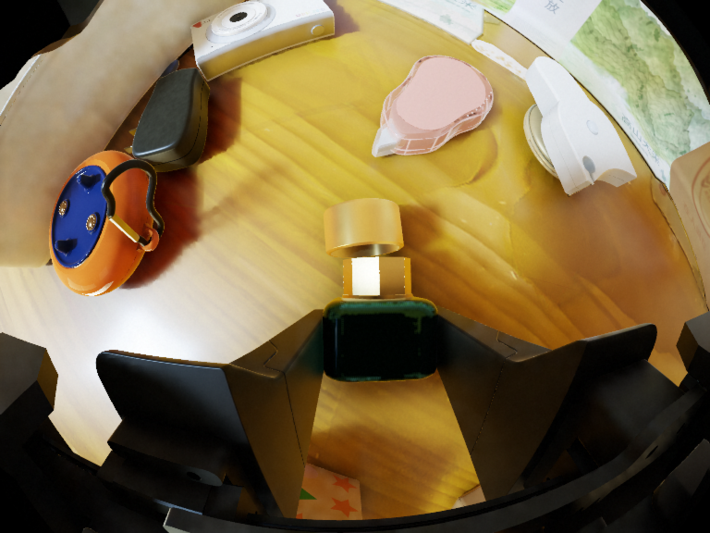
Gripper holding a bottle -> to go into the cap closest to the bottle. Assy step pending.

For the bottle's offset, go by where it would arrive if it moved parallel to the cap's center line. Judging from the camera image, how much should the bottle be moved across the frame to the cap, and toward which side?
4.2 mm toward the left

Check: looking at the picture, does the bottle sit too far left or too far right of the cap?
Too far right

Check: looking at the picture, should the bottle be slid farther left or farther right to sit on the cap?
Farther left

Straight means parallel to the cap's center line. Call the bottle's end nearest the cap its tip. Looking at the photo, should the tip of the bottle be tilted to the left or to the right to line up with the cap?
To the left.

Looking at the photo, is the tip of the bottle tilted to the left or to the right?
To the right.

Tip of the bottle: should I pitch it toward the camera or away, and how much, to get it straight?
Away, 3.2°
